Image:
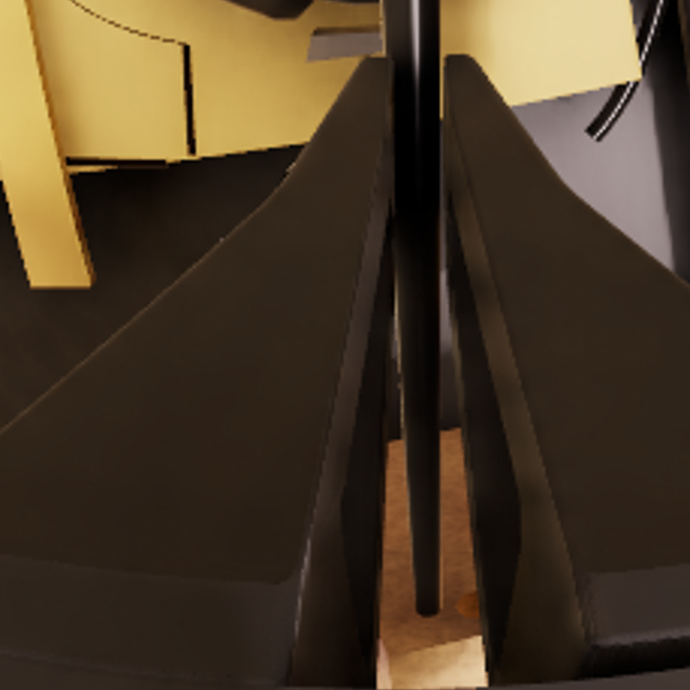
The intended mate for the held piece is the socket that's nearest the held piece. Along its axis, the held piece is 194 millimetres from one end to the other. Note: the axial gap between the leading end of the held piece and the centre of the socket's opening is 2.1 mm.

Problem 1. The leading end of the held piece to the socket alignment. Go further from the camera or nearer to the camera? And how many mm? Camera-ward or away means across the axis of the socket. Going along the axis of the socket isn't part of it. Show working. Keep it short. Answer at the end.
Leading end at [428, 608], socket at [479, 604]
Gap along the axis ≈ 2.1 mm
Pushed straight in, it lands at [429, 619]
Its miss has a component of 10.3 px nearer to the camera
Scale that way ≈ 4.41 px/mm
Offset = 10.3 / 4.41 = 2.3 mm
Answer: Further, 2.3 mm

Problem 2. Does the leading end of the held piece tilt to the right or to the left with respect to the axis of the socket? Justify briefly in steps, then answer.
Leading end at [428, 608]
50 mm back along its center line: [422, 299]
If it were straight, that would be at [390, 291]
The difference has a component of 31.1 px to the right
At about 8.68 px/mm, that's 31.1 / 8.68 = 3.6 mm
Its rear end leans asin(3.6 / 50) = 4° that way, so its leading end points to the left
Answer: Left

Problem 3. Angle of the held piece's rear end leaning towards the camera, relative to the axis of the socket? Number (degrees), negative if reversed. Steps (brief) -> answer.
Leading end at [428, 608]
50 mm back along its center line: [422, 299]
If it were straight, that would be at [390, 291]
The difference has a component of 9.0 px nearer to the camera
At about 3.33 px/mm, that's 9.0 / 3.33 = 2.7 mm
Its rear end leans asin(2.7 / 50) = 3° that way, so its leading end points further from the camera
Answer: 3

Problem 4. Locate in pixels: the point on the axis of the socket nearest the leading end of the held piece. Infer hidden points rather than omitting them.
[478, 593]
